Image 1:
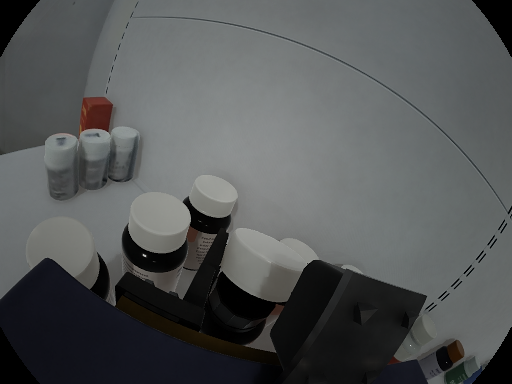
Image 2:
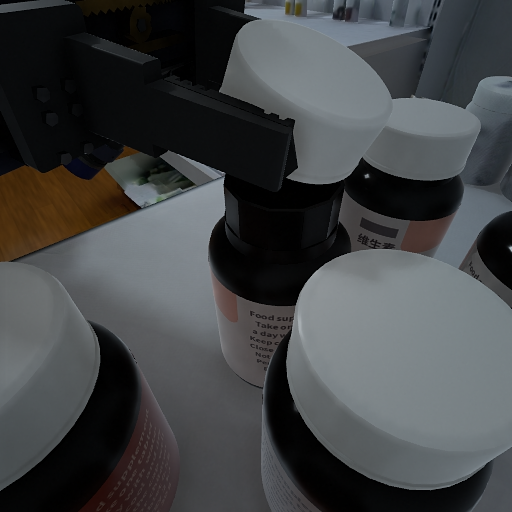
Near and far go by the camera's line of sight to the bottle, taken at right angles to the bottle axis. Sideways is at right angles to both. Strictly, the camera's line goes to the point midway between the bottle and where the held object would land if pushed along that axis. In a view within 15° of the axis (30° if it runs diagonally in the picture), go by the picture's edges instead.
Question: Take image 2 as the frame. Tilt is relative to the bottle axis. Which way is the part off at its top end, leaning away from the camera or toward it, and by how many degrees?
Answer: Toward the camera, 11°
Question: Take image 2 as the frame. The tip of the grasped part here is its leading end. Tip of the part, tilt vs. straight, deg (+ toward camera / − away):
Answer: -11°
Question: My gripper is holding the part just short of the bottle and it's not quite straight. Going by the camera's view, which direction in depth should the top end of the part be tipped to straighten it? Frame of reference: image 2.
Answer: Away from the camera
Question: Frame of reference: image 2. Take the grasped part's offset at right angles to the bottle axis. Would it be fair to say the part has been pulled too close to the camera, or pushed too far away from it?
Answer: pushed
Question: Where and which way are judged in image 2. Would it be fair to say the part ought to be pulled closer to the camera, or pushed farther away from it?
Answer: pulled
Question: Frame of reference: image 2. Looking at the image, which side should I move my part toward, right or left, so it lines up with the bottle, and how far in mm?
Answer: Left, 1.5 mm
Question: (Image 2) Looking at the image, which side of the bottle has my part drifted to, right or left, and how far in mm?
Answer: Right, 1.5 mm
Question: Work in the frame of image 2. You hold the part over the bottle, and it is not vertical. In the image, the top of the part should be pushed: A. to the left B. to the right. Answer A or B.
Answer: A
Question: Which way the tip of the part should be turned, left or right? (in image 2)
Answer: It should be turned to the right.
